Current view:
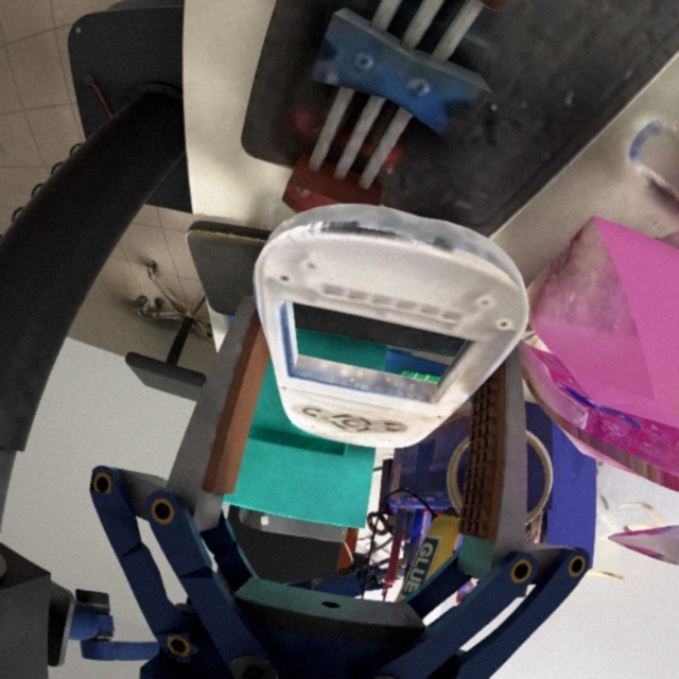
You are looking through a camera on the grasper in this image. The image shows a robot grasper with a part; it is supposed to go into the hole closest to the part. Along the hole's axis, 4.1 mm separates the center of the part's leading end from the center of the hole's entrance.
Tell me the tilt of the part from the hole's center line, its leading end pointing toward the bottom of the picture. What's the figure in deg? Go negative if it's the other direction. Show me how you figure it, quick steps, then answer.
Leading end at [351, 435]
50 mm back along its center line: [364, 397]
If it were straight, that would be at [365, 409]
The difference has a component of 12.3 px toward the top of the picture
At about 2.51 px/mm, that's 12.3 / 2.51 = 4.9 mm
Its tail end leans asin(4.9 / 50) = 6° that way, so its leading end points toward the bottom of the picture
Answer: 6

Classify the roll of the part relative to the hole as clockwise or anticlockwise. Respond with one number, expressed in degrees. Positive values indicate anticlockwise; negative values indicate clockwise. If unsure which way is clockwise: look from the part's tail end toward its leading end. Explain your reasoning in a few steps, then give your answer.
Across its leading end, its midline runs from [327, 431] to [375, 440]
Matched to the hole, that would run from [327, 431] to [375, 439]
So it's rolled about 2° clockwise
Answer: -2

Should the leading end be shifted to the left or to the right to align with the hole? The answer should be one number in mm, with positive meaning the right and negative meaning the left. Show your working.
Leading end at [351, 435], hole at [285, 433]
Gap along the axis ≈ 4.1 mm
Pushed straight in, it lands at [350, 437]
Its miss has a component of 65.1 px to the right
Scale that way ≈ 1.91 px/mm
Offset = 65.1 / 1.91 = 34.1 mm
Answer: -34.1

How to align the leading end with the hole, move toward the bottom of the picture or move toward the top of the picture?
up

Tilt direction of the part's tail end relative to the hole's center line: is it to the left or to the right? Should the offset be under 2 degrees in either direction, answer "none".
none

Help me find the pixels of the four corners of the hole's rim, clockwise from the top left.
[228, 409], [350, 433], [347, 456], [222, 432]

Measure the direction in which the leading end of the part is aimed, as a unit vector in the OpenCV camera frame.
[-0.07, 0.55, 0.83]

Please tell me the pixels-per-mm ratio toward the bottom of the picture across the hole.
1.8

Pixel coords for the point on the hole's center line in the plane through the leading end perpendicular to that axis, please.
[285, 432]
